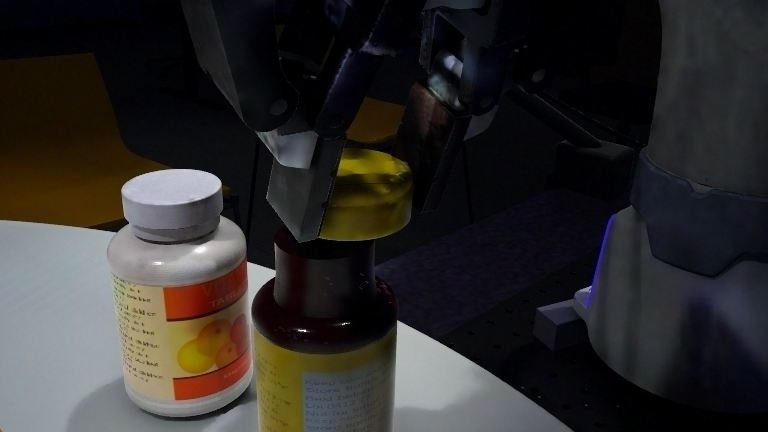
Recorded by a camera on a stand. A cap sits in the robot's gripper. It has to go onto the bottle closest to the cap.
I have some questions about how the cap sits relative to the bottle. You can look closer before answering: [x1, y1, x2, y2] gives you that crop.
[230, 60, 500, 330]
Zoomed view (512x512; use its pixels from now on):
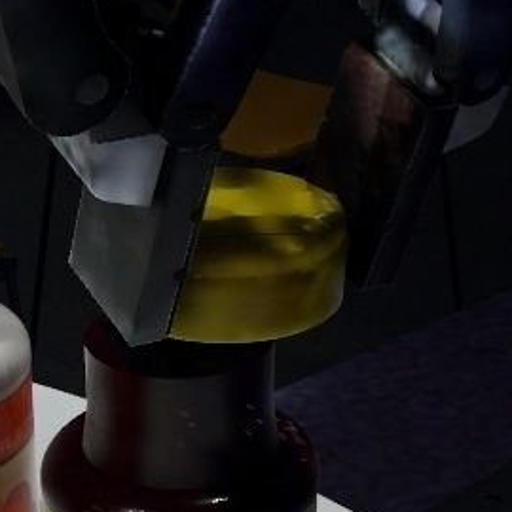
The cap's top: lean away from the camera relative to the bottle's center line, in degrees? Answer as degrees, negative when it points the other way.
-1
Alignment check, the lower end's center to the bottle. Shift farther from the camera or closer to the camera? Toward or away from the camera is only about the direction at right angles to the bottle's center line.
farther
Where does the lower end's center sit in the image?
[223, 289]
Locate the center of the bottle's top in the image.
[179, 335]
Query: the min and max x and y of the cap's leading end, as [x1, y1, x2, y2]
[103, 243, 343, 342]
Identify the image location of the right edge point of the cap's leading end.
[342, 289]
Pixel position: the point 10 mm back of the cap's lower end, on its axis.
[224, 233]
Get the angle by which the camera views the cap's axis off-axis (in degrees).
65
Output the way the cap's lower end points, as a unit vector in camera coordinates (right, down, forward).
[-0.03, 0.91, 0.42]
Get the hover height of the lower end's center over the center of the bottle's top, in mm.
11
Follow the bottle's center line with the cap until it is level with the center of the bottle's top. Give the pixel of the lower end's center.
[223, 347]
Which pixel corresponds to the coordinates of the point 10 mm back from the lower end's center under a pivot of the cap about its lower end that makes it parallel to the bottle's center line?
[223, 233]
